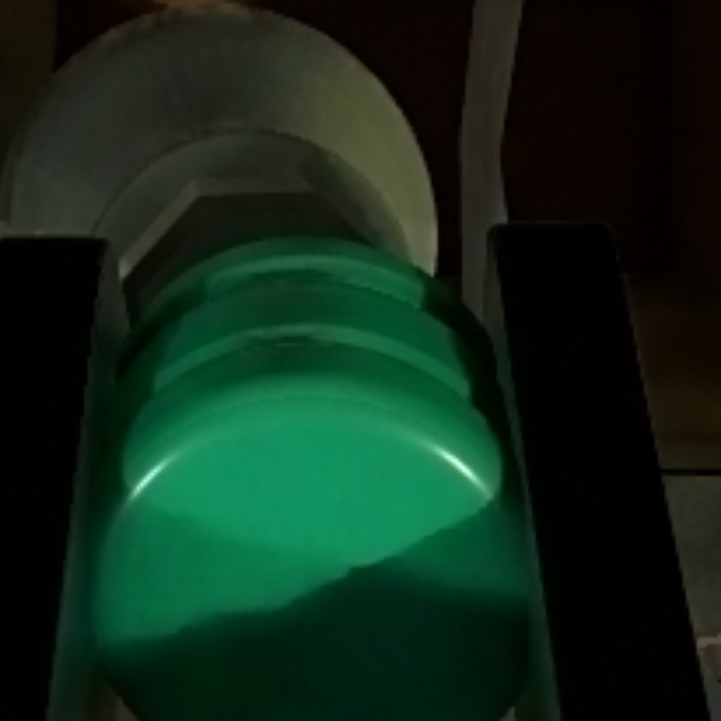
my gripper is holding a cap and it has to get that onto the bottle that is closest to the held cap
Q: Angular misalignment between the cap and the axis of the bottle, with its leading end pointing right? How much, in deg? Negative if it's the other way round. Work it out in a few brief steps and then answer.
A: Leading end at (309, 419)
10 mm back along its center line: (310, 525)
If it were straight, that would be at (327, 461)
The difference has a component of 16.3 px left
At about 17.43 px/mm, that's 16.3 / 17.43 = 0.9 mm
Its rear end leans asin(0.9 / 10) = 5° that way, so its leading end points right
Answer: +5
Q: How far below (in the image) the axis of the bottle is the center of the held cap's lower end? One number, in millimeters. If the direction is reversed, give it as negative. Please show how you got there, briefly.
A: Leading end at (309, 419), bottle at (263, 342)
Gap along the axis ≈ 5.2 mm
Pushed straight on, it lands at (300, 401)
Its miss has a component of 59.8 px down in the image
Scale that way ≈ 15.67 px/mm
Offset = 59.8 / 15.67 = 3.8 mm
Answer: +3.8
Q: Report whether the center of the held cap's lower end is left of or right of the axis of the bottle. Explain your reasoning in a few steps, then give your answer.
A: Leading end at (309, 419), bottle at (263, 342)
Gap along the axis ≈ 5.2 mm
Pushed straight on, it lands at (300, 401)
Its miss has a component of 37.1 px right
Scale that way ≈ 14.89 px/mm
Offset = 37.1 / 14.89 = 2.5 mm
Answer: Right
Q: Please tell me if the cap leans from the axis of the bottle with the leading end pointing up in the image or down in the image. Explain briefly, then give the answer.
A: Leading end at (309, 419)
10 mm back along its center line: (310, 525)
If it were straight, that would be at (327, 461)
The difference has a component of 67.6 px down in the image
At about 18.58 px/mm, that's 67.6 / 18.58 = 3.6 mm
Its rear end leans asin(3.6 / 10) = 21° that way, so its leading end points up in the image
Answer: Up
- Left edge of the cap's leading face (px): (106, 409)
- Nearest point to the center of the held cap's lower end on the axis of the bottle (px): (269, 357)
